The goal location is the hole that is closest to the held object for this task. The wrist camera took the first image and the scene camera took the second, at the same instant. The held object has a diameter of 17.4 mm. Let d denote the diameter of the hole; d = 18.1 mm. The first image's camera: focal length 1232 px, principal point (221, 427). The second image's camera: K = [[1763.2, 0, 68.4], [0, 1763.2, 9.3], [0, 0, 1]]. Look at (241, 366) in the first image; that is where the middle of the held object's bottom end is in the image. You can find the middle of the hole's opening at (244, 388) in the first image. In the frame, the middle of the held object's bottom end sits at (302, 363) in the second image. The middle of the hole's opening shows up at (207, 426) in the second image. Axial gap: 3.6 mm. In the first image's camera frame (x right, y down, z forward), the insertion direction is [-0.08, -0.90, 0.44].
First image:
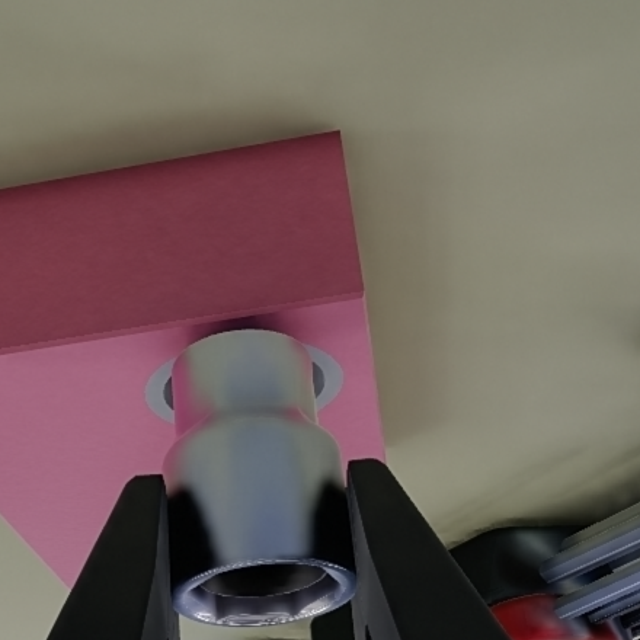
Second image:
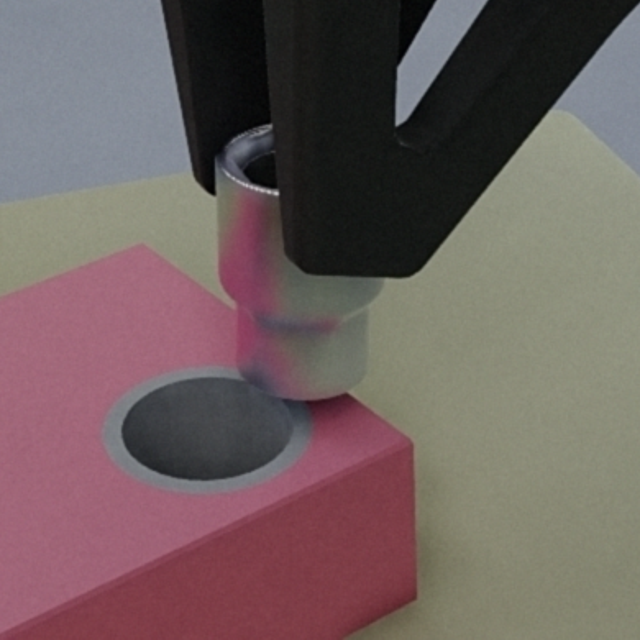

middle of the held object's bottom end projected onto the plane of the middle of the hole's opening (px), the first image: (238, 335)
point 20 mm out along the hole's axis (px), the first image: (260, 557)
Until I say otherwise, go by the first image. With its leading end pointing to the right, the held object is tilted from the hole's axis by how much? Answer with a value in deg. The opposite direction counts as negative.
0
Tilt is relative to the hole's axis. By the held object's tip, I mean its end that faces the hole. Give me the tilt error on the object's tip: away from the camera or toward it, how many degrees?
Away from the camera, 2°
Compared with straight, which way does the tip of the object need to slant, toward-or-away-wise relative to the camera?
Toward the camera
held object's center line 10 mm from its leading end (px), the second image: (301, 281)
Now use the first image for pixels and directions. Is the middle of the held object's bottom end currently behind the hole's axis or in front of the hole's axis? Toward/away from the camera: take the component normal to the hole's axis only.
in front
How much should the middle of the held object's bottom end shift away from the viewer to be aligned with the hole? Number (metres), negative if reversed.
0.012
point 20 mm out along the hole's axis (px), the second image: (194, 262)
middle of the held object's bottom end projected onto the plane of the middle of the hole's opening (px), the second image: (303, 391)
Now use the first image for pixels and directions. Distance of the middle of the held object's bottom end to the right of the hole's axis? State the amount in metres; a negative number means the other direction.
0.000
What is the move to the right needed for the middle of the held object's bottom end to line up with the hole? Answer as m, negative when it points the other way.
0.000
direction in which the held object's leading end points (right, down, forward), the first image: [-0.08, -0.88, 0.47]
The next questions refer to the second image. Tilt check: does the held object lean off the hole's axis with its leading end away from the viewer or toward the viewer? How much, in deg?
1° toward
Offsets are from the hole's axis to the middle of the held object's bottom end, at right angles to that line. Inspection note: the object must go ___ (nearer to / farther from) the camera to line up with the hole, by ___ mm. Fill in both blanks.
Nearer to, 6 mm
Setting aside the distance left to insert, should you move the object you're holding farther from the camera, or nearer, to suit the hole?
Nearer
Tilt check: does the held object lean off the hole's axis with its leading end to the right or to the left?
left
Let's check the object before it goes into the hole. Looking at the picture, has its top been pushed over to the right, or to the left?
Right
